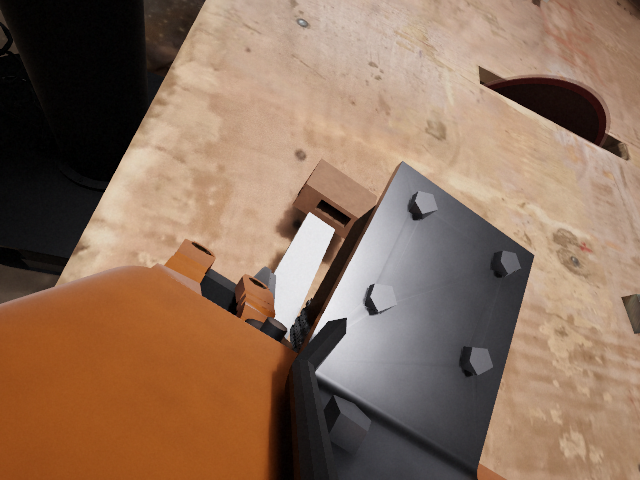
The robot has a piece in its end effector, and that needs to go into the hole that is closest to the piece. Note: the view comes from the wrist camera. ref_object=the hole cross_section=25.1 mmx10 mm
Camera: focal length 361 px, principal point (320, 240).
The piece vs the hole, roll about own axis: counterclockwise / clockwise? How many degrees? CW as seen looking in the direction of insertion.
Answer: clockwise, 0.5°
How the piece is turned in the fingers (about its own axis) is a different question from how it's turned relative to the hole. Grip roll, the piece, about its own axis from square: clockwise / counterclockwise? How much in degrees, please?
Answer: clockwise, 0.3°
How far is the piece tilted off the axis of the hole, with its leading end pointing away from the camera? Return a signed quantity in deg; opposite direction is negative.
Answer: -3.3
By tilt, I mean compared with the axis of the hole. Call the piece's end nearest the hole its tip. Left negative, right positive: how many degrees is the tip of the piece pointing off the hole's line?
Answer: 1.8°
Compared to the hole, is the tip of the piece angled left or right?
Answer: Right.
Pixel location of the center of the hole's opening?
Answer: (332, 213)
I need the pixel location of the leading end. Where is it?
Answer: (320, 223)
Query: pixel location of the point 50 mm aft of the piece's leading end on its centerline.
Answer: (295, 272)
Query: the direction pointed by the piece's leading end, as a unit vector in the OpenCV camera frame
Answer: [0.28, -0.59, 0.76]
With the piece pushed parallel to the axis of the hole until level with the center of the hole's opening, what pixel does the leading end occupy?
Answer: (325, 212)
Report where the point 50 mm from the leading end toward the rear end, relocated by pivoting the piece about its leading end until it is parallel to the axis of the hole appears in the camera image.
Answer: (299, 269)
